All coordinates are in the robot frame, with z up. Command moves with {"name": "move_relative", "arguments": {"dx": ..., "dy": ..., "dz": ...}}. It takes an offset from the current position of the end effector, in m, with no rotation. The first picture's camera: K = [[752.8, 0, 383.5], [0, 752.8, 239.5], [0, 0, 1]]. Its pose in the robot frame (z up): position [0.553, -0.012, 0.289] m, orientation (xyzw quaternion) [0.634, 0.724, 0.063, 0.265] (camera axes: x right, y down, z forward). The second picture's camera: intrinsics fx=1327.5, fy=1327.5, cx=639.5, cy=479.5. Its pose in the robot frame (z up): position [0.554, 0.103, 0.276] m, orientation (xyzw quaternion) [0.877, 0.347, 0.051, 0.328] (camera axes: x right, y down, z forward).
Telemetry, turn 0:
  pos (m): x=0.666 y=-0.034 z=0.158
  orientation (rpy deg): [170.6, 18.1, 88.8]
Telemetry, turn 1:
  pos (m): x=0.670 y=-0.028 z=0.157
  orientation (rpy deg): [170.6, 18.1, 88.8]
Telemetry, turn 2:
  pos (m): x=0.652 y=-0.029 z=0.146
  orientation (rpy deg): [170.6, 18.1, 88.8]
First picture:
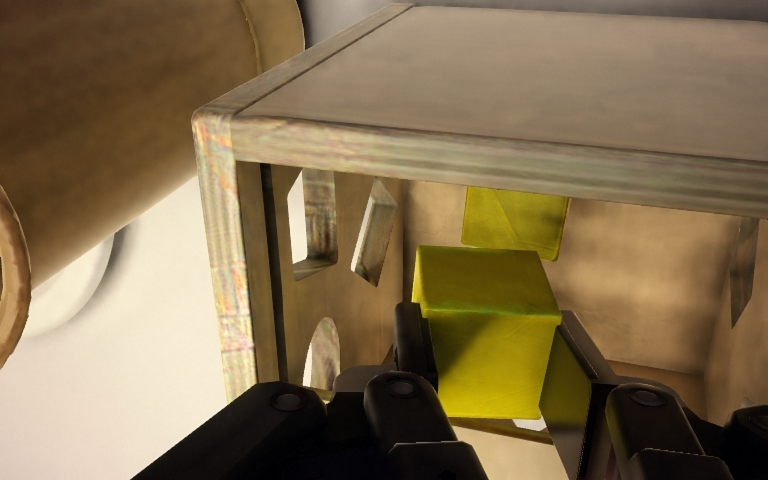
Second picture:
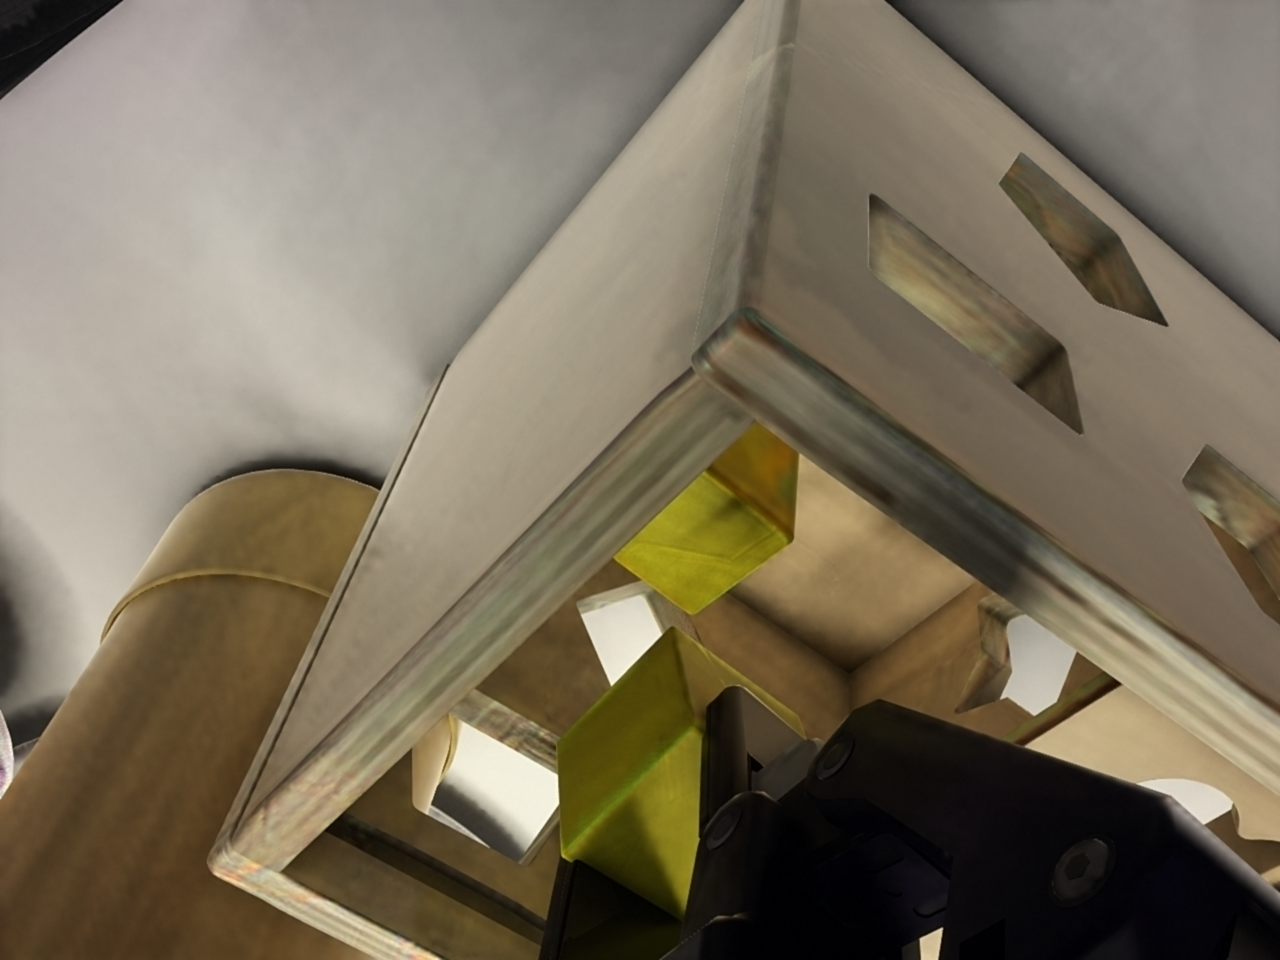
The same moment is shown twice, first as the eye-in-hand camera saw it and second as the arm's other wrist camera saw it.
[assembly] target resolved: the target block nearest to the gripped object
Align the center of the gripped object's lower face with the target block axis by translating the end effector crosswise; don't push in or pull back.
{"name": "move_relative", "arguments": {"dx": -0.007, "dy": 0.004, "dz": 0.000}}

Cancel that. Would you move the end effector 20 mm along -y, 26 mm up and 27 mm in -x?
{"name": "move_relative", "arguments": {"dx": -0.027, "dy": -0.020, "dz": 0.026}}
